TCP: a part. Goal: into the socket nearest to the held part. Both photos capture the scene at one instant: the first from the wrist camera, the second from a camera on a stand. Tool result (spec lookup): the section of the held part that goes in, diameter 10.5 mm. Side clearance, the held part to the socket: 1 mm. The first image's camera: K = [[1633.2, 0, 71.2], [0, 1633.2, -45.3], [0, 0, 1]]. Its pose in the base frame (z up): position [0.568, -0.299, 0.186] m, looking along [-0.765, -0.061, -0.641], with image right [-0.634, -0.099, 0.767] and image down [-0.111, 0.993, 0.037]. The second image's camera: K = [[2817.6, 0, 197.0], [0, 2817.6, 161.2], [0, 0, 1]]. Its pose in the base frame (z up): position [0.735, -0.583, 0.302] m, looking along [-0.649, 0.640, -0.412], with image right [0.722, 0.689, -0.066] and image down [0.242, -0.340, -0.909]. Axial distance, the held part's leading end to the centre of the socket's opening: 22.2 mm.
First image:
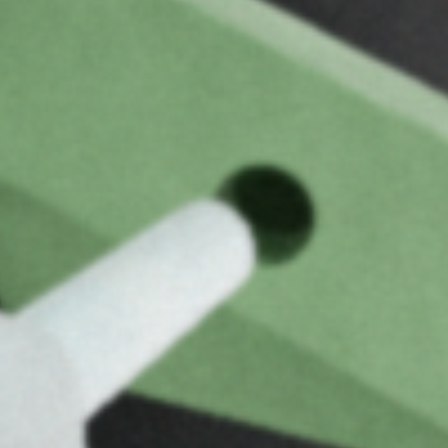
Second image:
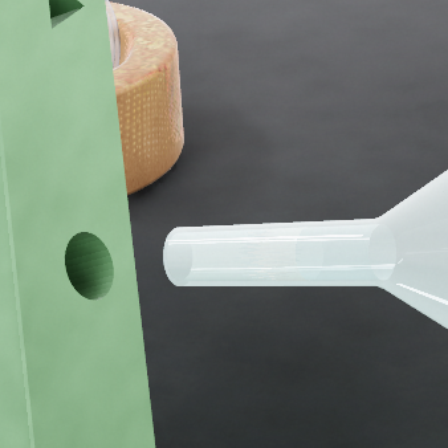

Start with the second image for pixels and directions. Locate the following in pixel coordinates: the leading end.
(179, 256)

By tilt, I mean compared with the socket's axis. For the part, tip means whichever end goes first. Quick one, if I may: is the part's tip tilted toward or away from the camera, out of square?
Toward

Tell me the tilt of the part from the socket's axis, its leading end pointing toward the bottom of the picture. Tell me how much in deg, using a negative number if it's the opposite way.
-12

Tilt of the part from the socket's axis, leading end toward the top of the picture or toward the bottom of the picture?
Up

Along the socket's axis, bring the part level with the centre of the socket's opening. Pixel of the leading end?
(88, 281)

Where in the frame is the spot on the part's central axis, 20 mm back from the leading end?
(278, 254)

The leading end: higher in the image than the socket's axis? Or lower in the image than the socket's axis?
Lower

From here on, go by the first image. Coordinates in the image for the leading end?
(210, 246)

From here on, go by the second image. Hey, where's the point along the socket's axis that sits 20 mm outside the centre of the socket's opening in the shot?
(171, 243)

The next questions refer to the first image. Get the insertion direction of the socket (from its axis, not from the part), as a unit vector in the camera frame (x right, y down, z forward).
[0.26, -0.09, 0.96]

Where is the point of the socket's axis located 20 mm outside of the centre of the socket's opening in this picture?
(234, 260)

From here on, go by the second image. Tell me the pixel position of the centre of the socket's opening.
(89, 265)

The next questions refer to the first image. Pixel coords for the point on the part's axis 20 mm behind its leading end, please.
(128, 307)

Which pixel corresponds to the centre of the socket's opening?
(262, 215)

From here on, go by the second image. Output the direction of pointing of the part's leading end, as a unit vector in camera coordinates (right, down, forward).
[-0.84, 0.04, 0.55]

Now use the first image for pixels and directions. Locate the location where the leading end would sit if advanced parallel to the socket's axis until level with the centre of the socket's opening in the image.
(244, 198)

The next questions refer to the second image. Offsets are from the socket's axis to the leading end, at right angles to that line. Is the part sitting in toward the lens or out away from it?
in
